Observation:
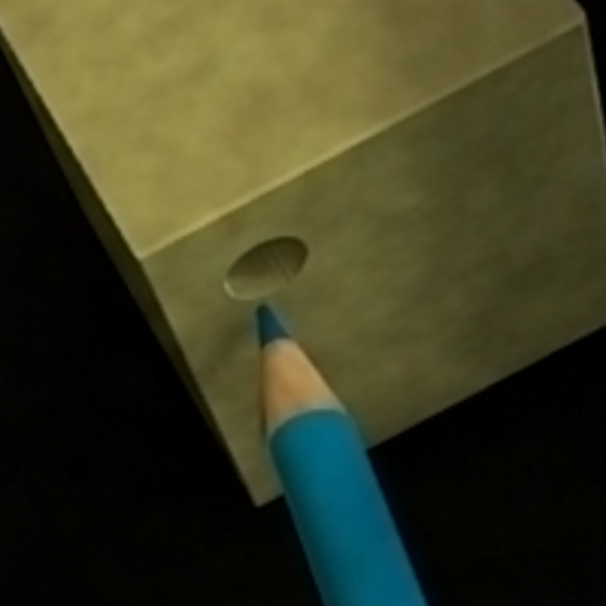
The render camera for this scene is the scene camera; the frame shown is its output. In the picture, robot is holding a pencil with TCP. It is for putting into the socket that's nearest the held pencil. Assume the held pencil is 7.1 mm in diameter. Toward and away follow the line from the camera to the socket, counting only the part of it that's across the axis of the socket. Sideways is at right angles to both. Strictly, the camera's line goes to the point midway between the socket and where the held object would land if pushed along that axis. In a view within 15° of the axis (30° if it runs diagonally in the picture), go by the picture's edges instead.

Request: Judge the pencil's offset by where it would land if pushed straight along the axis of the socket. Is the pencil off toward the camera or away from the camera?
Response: away from the camera

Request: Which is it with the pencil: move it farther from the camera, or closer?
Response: Move it closer to the camera, 3.6 mm.

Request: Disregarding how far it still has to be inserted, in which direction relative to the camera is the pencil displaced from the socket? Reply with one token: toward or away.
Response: away

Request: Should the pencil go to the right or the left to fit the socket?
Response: It should go to the right.

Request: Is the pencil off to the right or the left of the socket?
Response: It's off to the left.

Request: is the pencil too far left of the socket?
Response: yes

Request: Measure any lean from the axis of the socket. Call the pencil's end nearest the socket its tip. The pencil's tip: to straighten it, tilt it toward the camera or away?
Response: Toward, by 9°.

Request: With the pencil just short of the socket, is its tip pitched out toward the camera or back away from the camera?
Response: Back away from the camera

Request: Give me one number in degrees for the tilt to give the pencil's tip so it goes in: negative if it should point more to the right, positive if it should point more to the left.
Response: +9°
